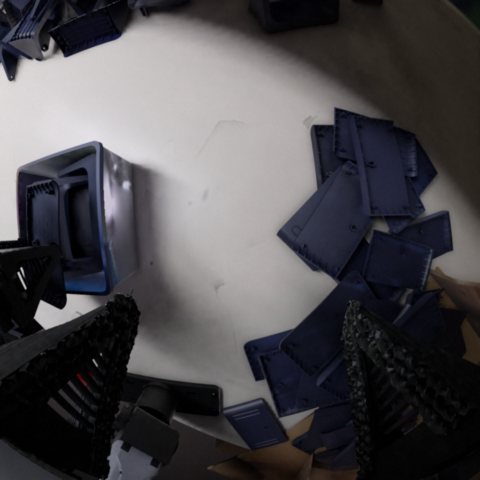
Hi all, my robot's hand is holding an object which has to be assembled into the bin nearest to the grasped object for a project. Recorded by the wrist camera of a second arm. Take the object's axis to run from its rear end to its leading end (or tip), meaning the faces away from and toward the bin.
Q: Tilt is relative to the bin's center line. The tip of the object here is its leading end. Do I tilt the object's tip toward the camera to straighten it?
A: No.
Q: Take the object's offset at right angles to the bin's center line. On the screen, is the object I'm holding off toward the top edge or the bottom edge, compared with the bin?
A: bottom
